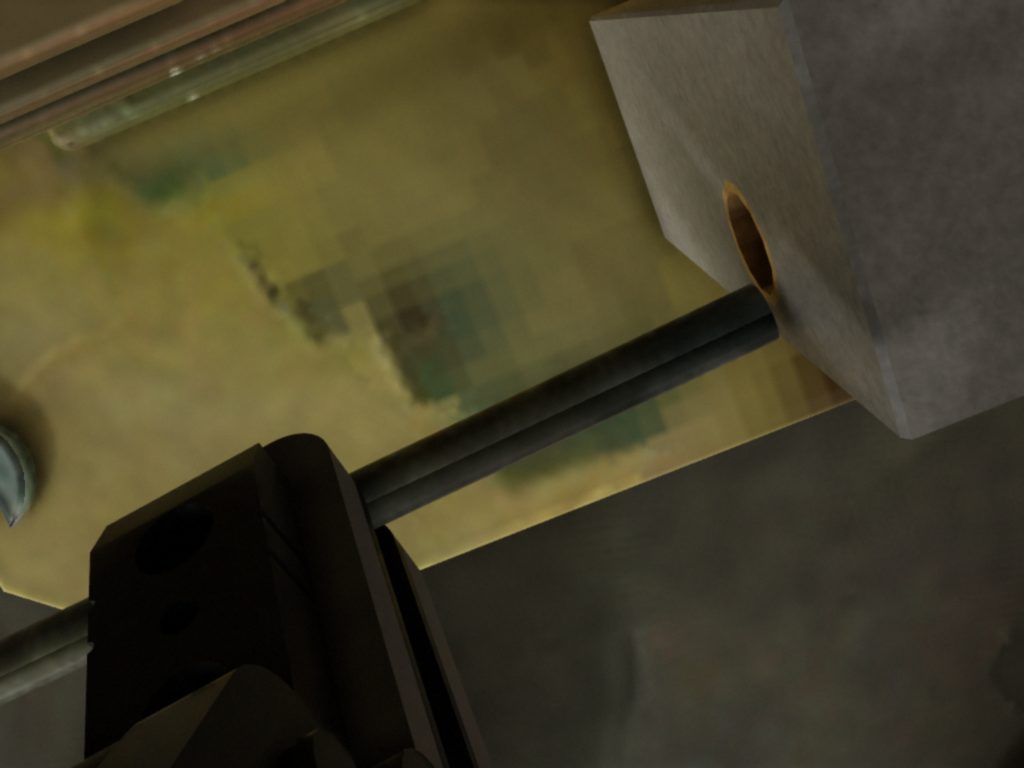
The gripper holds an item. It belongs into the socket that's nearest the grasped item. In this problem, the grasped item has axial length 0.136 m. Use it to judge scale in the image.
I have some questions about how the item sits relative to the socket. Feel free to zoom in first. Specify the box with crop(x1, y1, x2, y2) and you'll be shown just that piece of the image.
crop(460, 140, 880, 560)
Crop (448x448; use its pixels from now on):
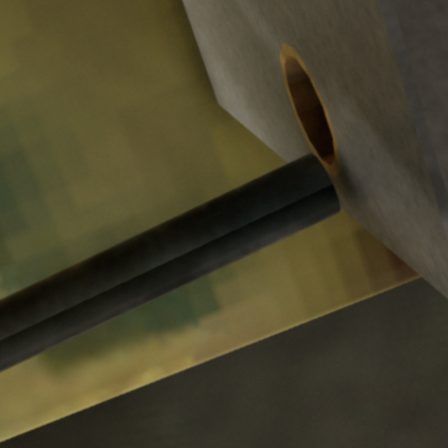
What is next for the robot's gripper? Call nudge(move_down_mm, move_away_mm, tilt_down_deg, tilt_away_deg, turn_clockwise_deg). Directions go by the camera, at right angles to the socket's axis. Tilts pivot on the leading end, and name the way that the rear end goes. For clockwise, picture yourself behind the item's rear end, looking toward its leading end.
nudge(-6.4, 2.4, -3, 0, 0)
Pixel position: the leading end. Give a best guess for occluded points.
(324, 183)
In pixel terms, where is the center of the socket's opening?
(309, 110)
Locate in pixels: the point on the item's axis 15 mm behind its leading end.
(166, 258)
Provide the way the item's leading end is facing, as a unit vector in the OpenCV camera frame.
[0.90, -0.43, -0.04]
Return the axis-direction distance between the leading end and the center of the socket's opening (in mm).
1.7
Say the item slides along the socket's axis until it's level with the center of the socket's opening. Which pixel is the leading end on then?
(342, 175)
